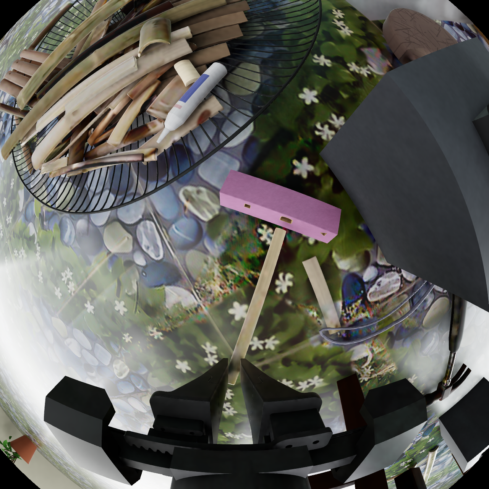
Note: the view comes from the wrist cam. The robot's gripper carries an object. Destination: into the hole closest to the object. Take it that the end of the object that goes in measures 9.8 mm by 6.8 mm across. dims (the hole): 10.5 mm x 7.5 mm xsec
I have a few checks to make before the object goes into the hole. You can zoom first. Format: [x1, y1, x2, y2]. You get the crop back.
[240, 190, 340, 290]
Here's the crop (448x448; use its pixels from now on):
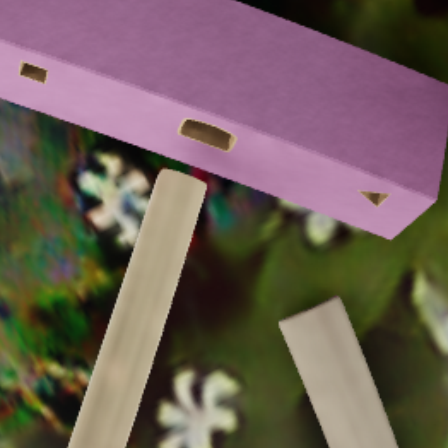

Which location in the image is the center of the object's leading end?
[183, 178]

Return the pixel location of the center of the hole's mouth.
[207, 134]

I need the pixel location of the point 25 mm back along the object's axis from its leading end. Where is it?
[148, 291]

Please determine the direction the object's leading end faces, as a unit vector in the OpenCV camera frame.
[0.33, -0.88, 0.35]

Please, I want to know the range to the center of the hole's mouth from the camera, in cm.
19.5 cm

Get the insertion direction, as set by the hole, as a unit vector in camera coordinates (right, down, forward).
[0.33, -0.88, 0.35]

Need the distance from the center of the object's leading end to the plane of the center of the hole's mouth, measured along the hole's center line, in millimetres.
7.9 mm

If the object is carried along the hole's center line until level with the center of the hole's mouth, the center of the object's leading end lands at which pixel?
[193, 145]

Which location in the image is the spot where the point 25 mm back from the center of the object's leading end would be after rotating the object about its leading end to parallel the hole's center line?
[147, 291]

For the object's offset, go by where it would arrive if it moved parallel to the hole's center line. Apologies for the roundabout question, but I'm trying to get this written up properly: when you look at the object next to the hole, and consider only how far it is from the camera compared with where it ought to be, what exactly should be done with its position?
Move it closer to the camera

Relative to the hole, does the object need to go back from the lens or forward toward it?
Forward toward the lens, 6.0 mm.

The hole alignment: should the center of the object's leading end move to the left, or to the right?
right

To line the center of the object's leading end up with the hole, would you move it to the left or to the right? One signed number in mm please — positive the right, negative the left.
2.1
